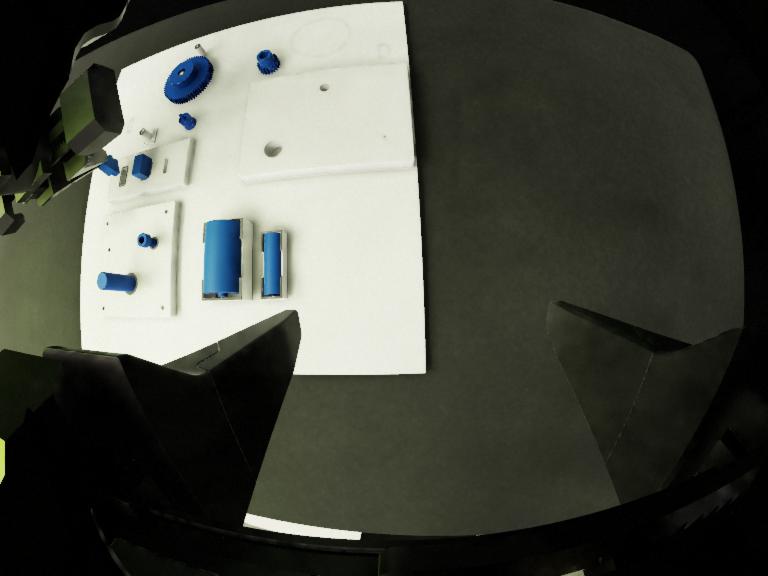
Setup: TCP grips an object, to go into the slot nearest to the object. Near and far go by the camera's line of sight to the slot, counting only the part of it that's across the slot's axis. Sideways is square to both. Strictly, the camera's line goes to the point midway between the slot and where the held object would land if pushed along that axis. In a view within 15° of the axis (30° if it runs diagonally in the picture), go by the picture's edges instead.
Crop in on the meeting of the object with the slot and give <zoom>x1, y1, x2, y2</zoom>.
<zoom>60, 110, 160, 210</zoom>
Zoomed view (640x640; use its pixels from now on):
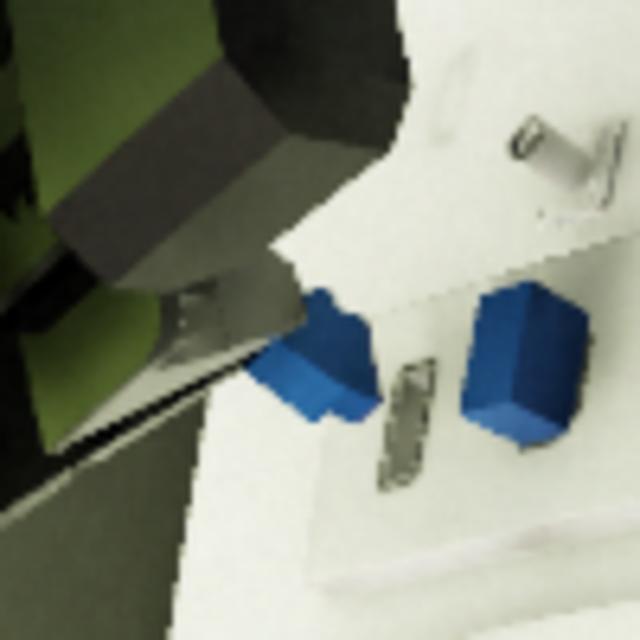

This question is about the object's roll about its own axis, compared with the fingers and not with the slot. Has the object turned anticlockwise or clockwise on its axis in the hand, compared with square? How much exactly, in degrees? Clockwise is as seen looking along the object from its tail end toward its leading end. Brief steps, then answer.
Across its leading end, its midline runs from (351, 383) to (375, 360)
Square in the fingers, that would run from (350, 381) to (376, 361)
So it's rolled about 7° anticlockwise
Final answer: anticlockwise, 7°

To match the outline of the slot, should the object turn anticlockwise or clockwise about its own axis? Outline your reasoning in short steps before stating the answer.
Across its leading end, its midline runs from (351, 383) to (375, 360)
Matched to the slot, that would run from (350, 375) to (376, 367)
So it's rolled about 24° anticlockwise
Final answer: clockwise

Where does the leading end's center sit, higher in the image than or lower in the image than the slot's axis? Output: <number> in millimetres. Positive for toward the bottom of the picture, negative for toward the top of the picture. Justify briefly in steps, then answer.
Leading end at (363, 371), slot at (406, 424)
Gap along the axis ≈ 14.3 mm
Pushed straight in, it lands at (417, 398)
Its miss has a component of 28.1 px toward the top of the picture
Scale that way ≈ 5.92 px/mm
Offset = 28.1 / 5.92 = 4.7 mm
Final answer: -4.7

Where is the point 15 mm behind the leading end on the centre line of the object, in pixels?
(302, 348)

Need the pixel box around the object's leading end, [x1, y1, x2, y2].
[343, 318, 383, 425]

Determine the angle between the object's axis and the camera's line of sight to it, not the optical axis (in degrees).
52°

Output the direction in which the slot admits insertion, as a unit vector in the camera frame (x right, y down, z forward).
[0.06, 0.06, 1.00]

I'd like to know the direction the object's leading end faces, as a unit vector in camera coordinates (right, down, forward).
[0.07, -0.02, 1.00]

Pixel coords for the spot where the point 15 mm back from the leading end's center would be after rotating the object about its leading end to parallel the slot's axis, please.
(304, 342)
